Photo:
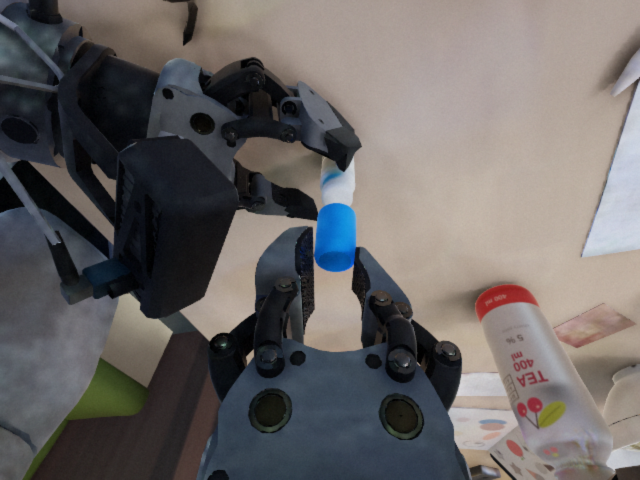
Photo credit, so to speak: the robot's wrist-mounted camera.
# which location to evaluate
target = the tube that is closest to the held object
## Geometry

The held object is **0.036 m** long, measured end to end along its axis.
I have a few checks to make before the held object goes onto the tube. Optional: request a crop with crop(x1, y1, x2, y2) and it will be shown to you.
crop(270, 160, 400, 290)
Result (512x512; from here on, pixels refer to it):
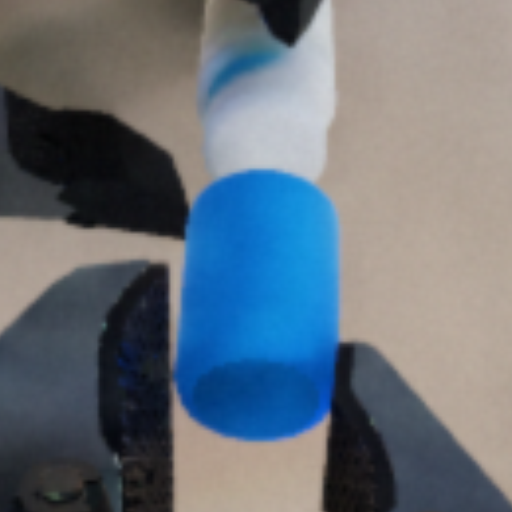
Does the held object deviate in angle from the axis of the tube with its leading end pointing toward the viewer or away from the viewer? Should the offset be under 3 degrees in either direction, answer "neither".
Toward
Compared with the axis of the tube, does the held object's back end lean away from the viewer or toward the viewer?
Away
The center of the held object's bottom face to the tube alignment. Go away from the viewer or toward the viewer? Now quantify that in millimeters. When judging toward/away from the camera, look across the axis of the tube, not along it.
Away, 0.6 mm
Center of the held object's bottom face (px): [263, 225]
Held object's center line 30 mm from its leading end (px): [257, 367]
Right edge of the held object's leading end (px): [339, 228]
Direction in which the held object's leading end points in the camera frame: [0.06, -0.74, 0.67]
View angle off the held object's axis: 44 degrees
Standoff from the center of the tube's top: 20.9 mm
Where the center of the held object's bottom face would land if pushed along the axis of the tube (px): [264, 153]
